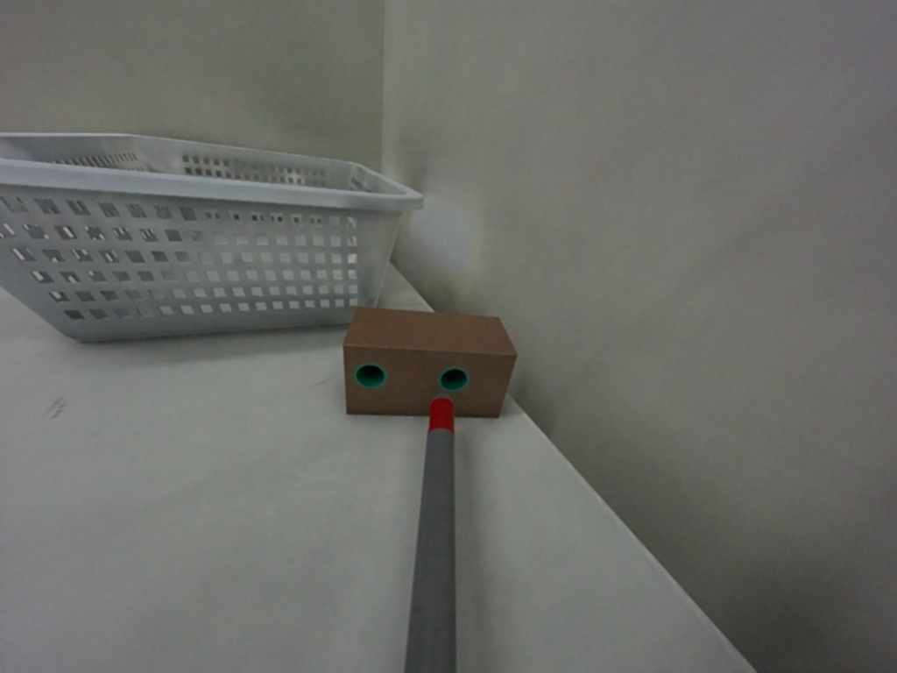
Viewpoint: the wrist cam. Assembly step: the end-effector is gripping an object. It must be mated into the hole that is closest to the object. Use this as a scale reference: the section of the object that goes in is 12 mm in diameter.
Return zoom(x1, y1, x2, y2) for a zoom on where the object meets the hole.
zoom(370, 330, 530, 490)
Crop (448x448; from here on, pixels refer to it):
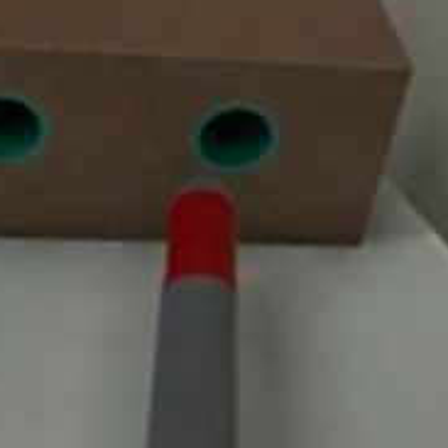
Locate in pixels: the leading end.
[203, 190]
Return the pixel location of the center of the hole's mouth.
[235, 138]
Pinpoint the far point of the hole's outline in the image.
[239, 166]
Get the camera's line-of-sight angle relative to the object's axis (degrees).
39°
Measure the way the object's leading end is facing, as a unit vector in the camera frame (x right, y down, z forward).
[0.01, -0.46, 0.89]
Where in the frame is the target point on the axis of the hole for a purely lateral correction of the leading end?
[244, 189]
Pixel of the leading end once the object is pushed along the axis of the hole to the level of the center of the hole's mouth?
[198, 139]
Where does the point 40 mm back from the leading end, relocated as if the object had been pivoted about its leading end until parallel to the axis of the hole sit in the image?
[225, 388]
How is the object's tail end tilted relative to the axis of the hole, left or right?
left
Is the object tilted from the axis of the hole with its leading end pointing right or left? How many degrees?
right, 6°
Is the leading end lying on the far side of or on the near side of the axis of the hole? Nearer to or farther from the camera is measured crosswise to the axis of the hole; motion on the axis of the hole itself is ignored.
near side
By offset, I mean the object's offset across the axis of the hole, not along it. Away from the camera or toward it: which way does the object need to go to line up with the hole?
away
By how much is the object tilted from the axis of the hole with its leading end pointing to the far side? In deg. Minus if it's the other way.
5
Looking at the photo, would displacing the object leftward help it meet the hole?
No
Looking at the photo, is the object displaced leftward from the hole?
Yes
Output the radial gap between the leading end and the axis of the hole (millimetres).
7.3 mm
